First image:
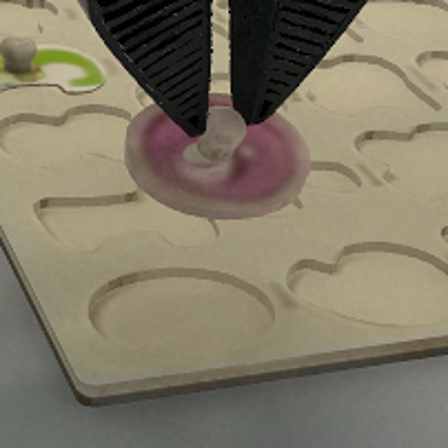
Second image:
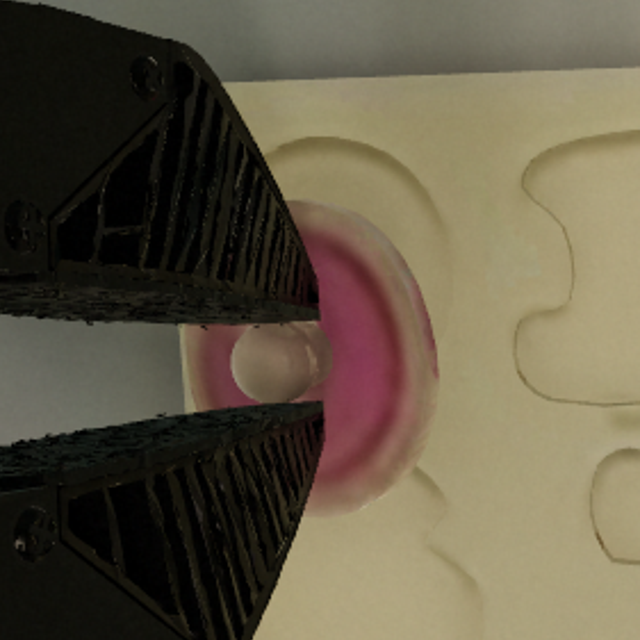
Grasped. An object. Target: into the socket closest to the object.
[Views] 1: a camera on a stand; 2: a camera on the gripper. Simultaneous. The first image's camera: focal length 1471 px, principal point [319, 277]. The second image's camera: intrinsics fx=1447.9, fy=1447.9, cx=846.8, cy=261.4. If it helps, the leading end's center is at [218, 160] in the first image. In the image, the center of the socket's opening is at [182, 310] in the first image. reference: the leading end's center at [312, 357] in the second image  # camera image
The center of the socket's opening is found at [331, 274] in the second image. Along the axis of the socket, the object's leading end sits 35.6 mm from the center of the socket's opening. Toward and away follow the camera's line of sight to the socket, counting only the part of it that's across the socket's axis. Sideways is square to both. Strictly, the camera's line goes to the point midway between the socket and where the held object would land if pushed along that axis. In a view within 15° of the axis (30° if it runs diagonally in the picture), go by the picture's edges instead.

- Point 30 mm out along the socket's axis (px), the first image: [191, 200]
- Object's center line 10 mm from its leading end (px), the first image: [227, 129]
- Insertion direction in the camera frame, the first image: [-0.12, 0.86, 0.50]
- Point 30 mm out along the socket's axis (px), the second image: [266, 293]
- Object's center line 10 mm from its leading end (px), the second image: [265, 369]
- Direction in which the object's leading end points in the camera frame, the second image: [0.28, -0.10, 0.95]
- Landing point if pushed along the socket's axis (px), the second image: [381, 325]
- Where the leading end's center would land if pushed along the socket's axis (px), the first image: [205, 289]
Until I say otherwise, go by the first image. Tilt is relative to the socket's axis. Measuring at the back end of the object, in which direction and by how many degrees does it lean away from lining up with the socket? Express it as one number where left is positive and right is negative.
-8°
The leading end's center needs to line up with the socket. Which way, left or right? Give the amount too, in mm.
Left, 5 mm
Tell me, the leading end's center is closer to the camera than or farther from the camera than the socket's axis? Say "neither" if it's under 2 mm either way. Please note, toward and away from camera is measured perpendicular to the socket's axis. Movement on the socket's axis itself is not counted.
Farther
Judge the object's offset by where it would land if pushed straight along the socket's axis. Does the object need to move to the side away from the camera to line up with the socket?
No
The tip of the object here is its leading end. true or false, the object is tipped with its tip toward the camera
false
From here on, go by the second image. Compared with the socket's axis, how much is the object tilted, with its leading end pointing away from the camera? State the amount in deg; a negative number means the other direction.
-18
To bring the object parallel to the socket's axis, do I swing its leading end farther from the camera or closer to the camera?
Farther
